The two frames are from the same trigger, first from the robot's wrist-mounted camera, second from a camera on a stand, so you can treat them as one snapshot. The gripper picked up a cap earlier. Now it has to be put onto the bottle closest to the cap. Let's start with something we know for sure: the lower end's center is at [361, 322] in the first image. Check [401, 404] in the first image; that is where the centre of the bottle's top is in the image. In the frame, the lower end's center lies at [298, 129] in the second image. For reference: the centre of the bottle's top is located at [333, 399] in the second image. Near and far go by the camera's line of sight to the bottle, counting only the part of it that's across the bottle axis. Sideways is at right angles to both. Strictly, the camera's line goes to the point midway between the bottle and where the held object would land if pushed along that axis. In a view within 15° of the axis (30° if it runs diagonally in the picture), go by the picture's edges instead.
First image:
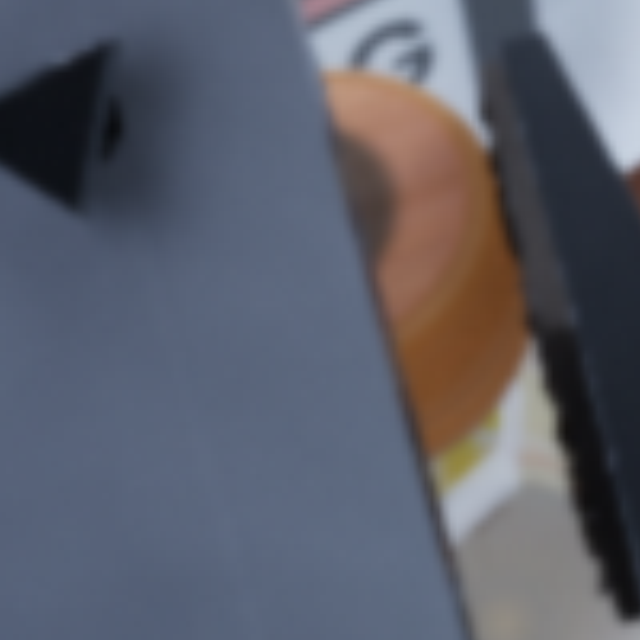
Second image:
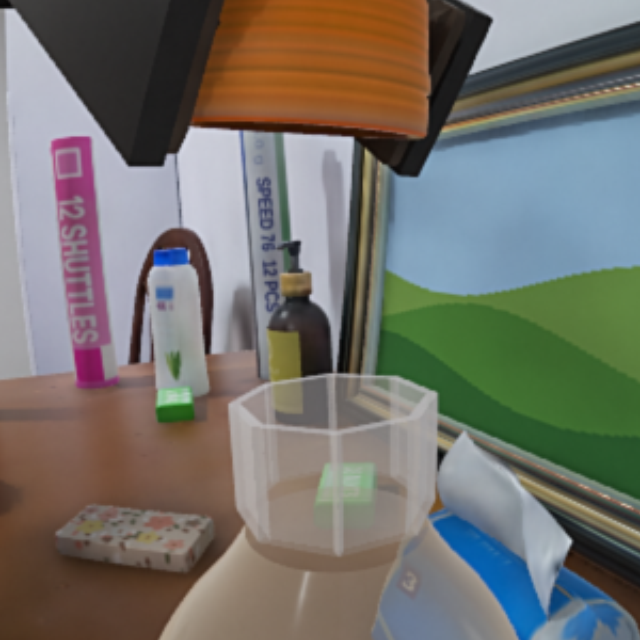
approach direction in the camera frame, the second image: [0.08, 0.99, 0.13]
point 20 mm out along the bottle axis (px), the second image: [324, 239]
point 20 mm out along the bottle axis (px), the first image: [373, 345]
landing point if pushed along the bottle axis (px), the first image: [411, 428]
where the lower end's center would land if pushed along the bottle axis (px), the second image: [315, 395]
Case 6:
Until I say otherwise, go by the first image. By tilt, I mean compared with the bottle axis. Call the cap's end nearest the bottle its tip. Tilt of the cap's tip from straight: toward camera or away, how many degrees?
Toward, 10°
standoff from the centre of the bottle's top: 33.8 mm
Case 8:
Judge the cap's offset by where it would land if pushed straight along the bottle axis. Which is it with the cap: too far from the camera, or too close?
Too close to the camera, 2.9 mm.
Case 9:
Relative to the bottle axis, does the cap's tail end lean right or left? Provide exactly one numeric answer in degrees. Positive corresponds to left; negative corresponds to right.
0
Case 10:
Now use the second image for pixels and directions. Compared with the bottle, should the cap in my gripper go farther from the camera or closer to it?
It should go closer to the camera.
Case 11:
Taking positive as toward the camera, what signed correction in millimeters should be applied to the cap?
+2.0 mm
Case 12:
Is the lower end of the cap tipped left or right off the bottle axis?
left
